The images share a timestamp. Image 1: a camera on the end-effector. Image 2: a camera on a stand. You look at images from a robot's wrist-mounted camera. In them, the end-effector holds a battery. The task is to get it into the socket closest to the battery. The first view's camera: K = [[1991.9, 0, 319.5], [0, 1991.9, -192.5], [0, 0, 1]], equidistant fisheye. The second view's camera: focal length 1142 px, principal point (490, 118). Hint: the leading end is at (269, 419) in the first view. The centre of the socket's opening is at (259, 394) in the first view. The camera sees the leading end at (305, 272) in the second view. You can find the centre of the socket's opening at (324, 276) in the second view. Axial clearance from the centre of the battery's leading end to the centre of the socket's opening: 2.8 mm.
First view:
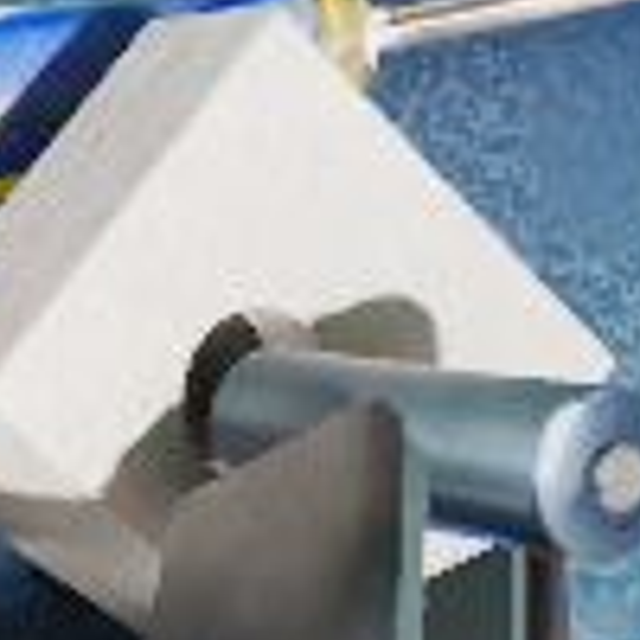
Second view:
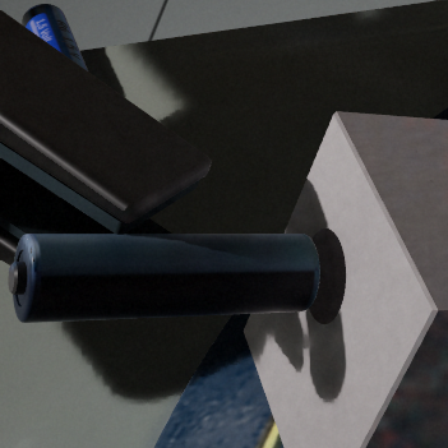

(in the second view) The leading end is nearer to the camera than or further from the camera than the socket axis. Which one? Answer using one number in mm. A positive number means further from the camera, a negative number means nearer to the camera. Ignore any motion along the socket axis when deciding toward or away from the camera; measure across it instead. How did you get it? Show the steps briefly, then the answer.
The second view: leading end at (305, 272), socket at (324, 276)
The first view: leading end at (269, 419), socket at (259, 394)
Let g be the gap along the axis, d the offset away from the second view's camera, and s the offset downward in the second view
s ≈ -0.7 mm
In the second view it looks 3.4 mm out along the axis: 0.9 g + 0.44 d = 3.4
In the first view it looks 2.2 mm across the axis (down is positive): 0.96 d - 0.28 s = 2.2
Solving: g = 2.8 mm, d = 2.1 mm
Final answer: 2.1
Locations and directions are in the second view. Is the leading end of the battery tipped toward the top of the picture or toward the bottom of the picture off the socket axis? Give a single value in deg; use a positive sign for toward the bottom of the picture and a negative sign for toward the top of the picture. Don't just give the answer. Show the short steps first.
Leading end at (305, 272)
50 mm back along its center line: (14, 278)
If it were straight, that would be at (14, 275)
The difference has a component of 3.1 px toward the bottom of the picture
At about 6.41 px/mm, that's 3.1 / 6.41 = 0.5 mm
Its tail end leans asin(0.5 / 50) = 1° that way, so its leading end points toward the top of the picture
Final answer: -1
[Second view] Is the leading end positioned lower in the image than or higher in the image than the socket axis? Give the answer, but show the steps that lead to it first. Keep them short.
Leading end at (305, 272), socket at (324, 276)
Gap along the axis ≈ 2.8 mm
Pushed straight in, it lands at (319, 272)
Its miss has a component of 4.0 px toward the top of the picture
Scale that way ≈ 5.52 px/mm
Offset = 4.0 / 5.52 = 0.7 mm
Final answer: higher
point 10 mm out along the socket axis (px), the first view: (315, 404)
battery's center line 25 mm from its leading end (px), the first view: (425, 446)
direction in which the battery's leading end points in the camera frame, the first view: [-0.55, 0.16, 0.82]
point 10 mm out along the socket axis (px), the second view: (272, 276)
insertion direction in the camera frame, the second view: [0.83, 0.07, 0.56]
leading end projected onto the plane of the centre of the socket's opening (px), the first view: (254, 416)
